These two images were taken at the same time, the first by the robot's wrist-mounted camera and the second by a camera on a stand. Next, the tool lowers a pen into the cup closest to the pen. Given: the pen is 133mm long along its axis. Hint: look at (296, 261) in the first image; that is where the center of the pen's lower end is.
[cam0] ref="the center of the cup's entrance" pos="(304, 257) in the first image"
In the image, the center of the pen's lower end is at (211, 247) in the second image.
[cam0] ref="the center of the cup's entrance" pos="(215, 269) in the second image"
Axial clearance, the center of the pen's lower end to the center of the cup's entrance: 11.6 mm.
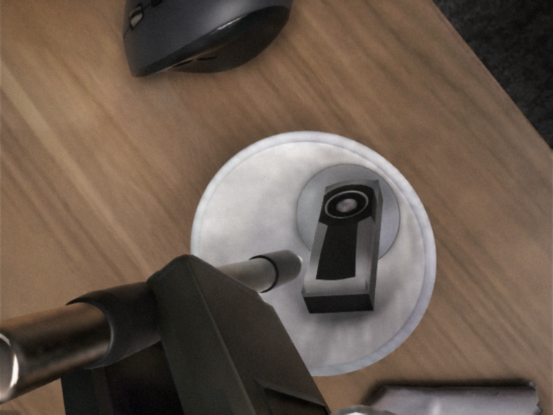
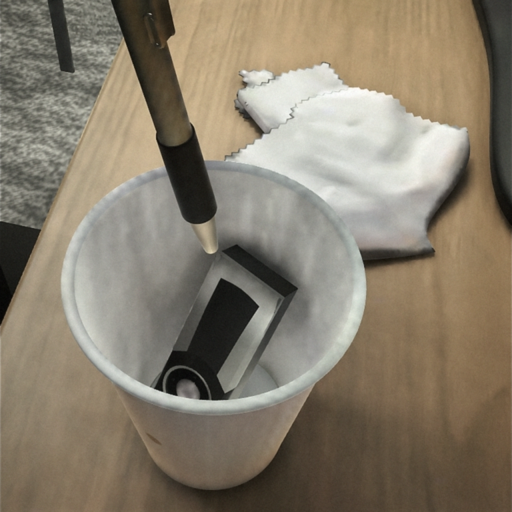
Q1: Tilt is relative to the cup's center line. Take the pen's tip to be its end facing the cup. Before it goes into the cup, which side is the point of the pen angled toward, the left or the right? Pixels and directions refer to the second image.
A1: It's angled toward the right.
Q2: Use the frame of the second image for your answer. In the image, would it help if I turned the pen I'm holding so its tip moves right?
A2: No
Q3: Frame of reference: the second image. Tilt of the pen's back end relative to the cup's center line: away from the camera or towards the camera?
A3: Towards
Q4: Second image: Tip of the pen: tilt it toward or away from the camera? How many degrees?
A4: Toward, 4°
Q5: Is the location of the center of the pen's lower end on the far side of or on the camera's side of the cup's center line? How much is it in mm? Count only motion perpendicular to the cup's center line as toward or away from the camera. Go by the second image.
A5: Camera's side, 0.6 mm
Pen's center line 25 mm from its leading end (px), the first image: (280, 267)
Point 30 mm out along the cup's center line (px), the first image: (280, 280)
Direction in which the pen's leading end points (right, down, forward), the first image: [0.22, 0.04, 0.97]
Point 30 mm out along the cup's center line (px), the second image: (216, 204)
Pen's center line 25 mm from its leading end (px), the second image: (194, 194)
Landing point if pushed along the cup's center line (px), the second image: (211, 271)
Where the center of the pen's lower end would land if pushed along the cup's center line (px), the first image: (305, 254)
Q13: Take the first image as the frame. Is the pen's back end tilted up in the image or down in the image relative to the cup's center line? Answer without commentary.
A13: Up
